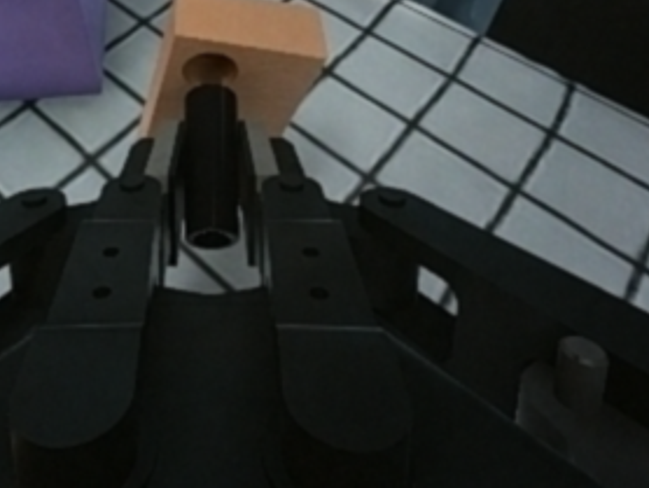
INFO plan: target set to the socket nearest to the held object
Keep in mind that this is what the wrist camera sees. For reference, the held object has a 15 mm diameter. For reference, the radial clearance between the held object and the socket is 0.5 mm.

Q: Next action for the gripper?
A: Move the held object 0.60 cm toward the camera. Then push it straight in.
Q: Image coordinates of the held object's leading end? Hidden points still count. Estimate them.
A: x=210, y=99
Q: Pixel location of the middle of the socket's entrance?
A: x=210, y=71
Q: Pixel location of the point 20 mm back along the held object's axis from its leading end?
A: x=211, y=160
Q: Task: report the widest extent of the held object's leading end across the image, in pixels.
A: 53
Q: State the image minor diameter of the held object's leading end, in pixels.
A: 31
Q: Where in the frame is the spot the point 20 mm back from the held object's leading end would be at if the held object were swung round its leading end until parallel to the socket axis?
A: x=211, y=159
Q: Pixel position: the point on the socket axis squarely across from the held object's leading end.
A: x=210, y=85
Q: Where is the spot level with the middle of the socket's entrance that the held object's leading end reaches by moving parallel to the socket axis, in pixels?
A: x=210, y=84
